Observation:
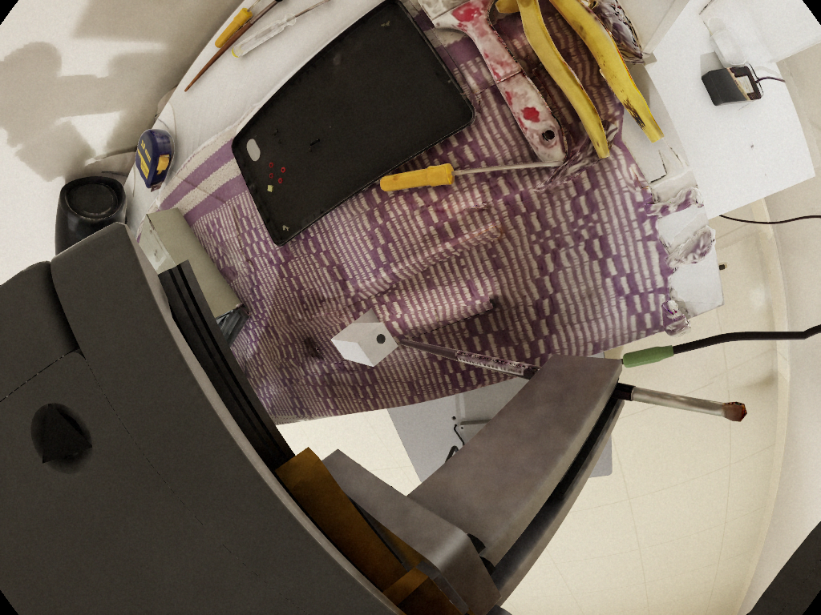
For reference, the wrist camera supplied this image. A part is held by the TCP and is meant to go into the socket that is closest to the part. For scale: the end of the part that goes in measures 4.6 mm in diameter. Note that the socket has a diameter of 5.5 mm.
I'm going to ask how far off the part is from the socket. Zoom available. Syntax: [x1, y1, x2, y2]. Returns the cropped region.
[350, 290, 450, 390]
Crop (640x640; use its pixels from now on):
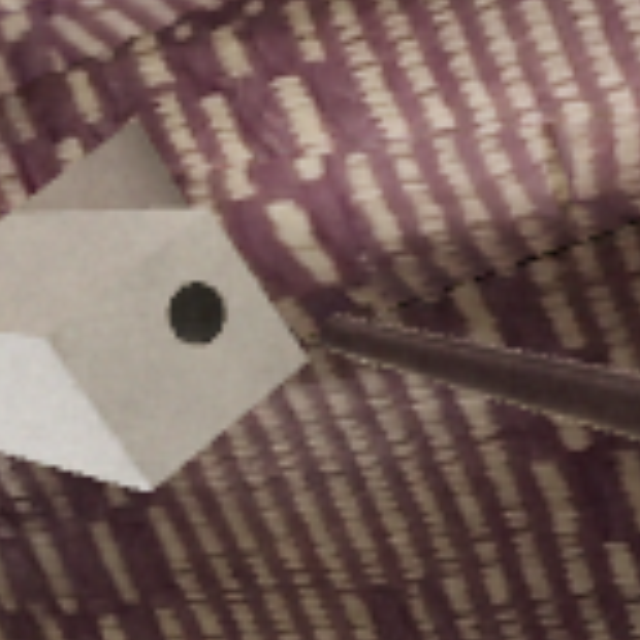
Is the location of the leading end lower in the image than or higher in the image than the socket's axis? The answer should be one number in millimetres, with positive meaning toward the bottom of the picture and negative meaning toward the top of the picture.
0.7
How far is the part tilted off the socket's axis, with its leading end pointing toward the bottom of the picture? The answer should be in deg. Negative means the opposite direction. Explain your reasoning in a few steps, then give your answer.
Leading end at (327, 331)
30 mm back along its center line: (519, 378)
If it were straight, that would be at (501, 344)
The difference has a component of 32.3 px toward the bottom of the picture
At about 12.4 px/mm, that's 32.3 / 12.4 = 2.6 mm
Its rear end leans asin(2.6 / 30) = 5° that way, so its leading end points toward the top of the picture
Final answer: -5
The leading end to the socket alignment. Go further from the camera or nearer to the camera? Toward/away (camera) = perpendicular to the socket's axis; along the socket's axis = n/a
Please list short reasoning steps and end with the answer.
Leading end at (327, 331), socket at (197, 313)
Gap along the axis ≈ 10.8 mm
Pushed straight in, it lands at (276, 327)
Its miss has a component of 80.0 px further from the camera
Scale that way ≈ 9.54 px/mm
Offset = 80.0 / 9.54 = 8.4 mm
Final answer: Nearer
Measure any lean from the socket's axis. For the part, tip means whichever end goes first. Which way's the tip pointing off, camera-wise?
Toward the camera.
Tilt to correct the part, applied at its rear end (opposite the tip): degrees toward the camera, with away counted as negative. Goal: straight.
4°
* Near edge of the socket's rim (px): (169, 311)
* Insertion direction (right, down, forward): [-0.48, 0.05, 0.87]
